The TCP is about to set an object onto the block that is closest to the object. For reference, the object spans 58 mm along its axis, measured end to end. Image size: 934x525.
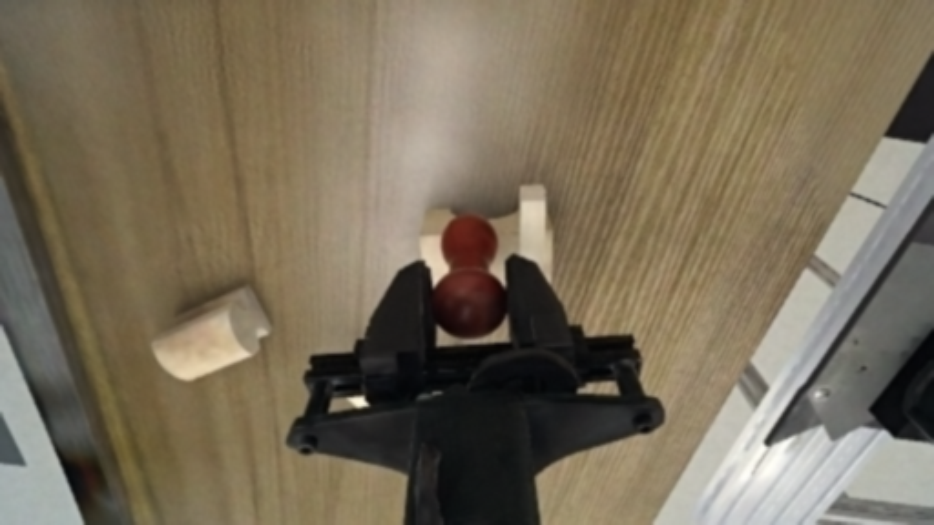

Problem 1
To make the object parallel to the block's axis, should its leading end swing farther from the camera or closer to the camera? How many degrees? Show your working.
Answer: If it were straight, the object would be seen about 27° from end-on
It's seen about 31° from end-on
Its tail end leans 31 - 27 = 4° farther from the camera, so its leading end points closer to the camera
So: 4° farther
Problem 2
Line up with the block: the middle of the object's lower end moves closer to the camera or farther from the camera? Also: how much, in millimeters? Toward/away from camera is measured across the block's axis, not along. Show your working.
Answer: Leading end at (469, 235), block at (470, 262)
Gap along the axis ≈ 4.6 mm
Pushed straight on, it lands at (469, 231)
Its miss has a component of 30.9 px closer to the camera
Scale that way ≈ 1.93 px/mm
Offset = 30.9 / 1.93 = 16.0 mm
So: 16.0 mm farther
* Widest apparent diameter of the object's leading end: 52 px
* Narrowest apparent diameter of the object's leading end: 44 px
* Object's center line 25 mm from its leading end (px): (469, 267)
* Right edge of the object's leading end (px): (495, 236)
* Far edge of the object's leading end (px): (468, 257)
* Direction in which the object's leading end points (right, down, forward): [0.01, -0.56, 0.83]
